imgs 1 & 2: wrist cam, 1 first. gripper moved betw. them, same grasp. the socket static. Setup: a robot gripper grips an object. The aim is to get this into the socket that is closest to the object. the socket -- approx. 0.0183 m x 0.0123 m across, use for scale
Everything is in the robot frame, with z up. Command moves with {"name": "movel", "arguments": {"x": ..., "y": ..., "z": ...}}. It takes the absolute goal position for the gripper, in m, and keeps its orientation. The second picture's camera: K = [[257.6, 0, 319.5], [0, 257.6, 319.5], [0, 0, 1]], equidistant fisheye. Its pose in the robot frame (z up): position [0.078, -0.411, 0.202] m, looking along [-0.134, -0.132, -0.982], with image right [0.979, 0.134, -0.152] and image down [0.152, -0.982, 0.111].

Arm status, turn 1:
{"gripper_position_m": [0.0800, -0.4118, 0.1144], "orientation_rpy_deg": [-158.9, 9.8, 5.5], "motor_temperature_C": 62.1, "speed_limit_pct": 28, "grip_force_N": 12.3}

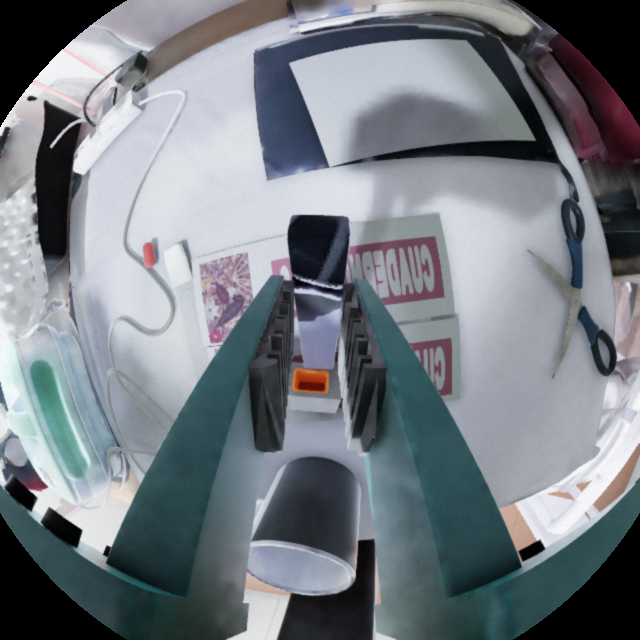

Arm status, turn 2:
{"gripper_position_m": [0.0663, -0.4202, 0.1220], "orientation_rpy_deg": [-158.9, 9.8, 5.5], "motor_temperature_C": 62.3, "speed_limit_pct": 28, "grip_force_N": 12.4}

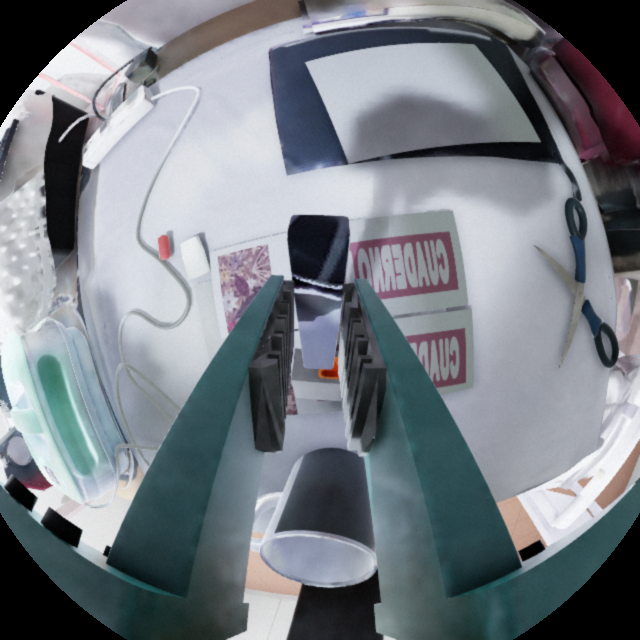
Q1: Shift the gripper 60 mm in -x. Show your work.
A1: Now at [0.0663, -0.4202, 0.1220]
Move by [-0.0600, 0.0000, 0.0000]
x: 0.0663 - 0.0600 = 0.0063
y: -0.4202 + 0.0000 = -0.4202
z: 0.1220 + 0.0000 = 0.1220
Answer: {"name": "movel", "arguments": {"x": 0.0063, "y": -0.4202, "z": 0.1220}}

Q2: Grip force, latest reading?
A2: 12.4 N
